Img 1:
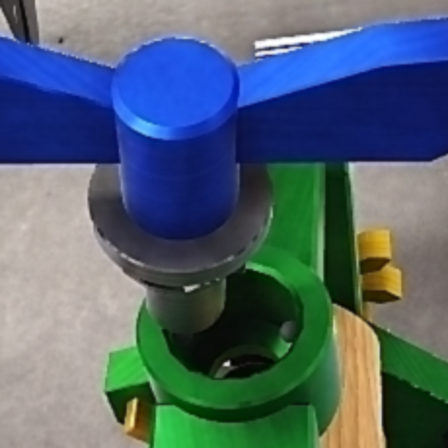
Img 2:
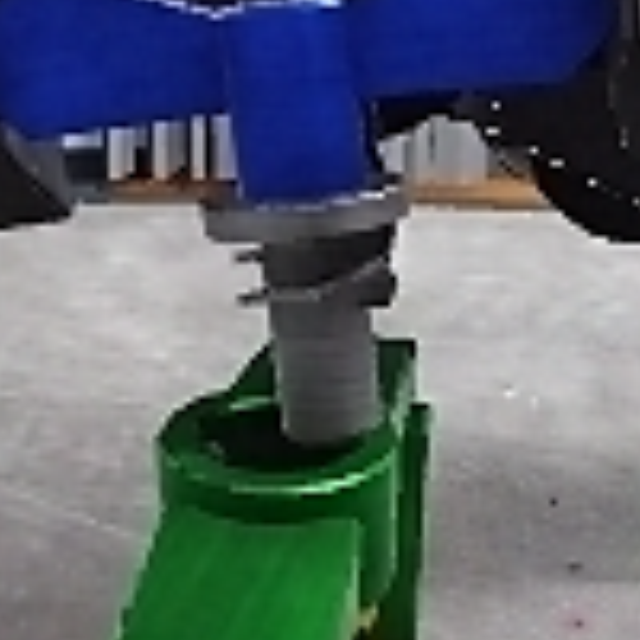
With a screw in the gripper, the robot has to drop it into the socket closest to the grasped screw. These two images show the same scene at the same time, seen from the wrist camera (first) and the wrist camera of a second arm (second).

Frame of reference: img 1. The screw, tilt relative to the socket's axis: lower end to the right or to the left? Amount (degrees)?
Left, 7°
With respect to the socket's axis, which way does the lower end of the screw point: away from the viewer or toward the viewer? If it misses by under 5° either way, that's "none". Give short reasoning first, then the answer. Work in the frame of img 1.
Lower end at (185, 302)
50 mm back along its center line: (175, 94)
If it were straight, that would be at (116, 60)
The difference has a component of 42.7 px toward the viewer
At about 5.75 px/mm, that's 42.7 / 5.75 = 7.4 mm
Its upper end leans asin(7.4 / 50) = 9° that way, so its lower end points away from the viewer
Answer: Away
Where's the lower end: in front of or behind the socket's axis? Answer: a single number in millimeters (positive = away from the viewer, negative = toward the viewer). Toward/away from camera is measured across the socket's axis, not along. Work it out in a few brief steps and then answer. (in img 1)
Img 1: lower end at (185, 302), socket at (232, 318)
Img 2: lower end at (334, 435), socket at (278, 433)
Let g be the gap along the axis, d the offset away from img 1's camera, and s the offset to the right in img 1
s ≈ -6.3 mm
In img 1 it looks 3.9 mm out along the axis: 0.57 g + 0.82 d + 0.03 s = 3.9
In img 2 it looks -0.2 mm out along the axis: 0.9 g - 0.43 d - 0.05 s = -0.2
Solving: g = 1.4 mm, d = 4.0 mm
Answer: 4.0
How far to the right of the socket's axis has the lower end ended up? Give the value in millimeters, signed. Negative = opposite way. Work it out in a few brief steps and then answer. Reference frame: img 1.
Lower end at (185, 302), socket at (232, 318)
Gap along the axis ≈ 1.3 mm
Pushed straight in, it lands at (186, 307)
Its miss has a component of 41.3 px to the left
Scale that way ≈ 6.59 px/mm
Offset = 41.3 / 6.59 = 6.3 mm
Answer: -6.3
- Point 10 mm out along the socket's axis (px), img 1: (223, 279)
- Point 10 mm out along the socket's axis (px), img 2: (278, 358)
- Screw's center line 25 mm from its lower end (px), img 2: (309, 233)
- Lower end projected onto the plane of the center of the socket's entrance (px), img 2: (333, 445)
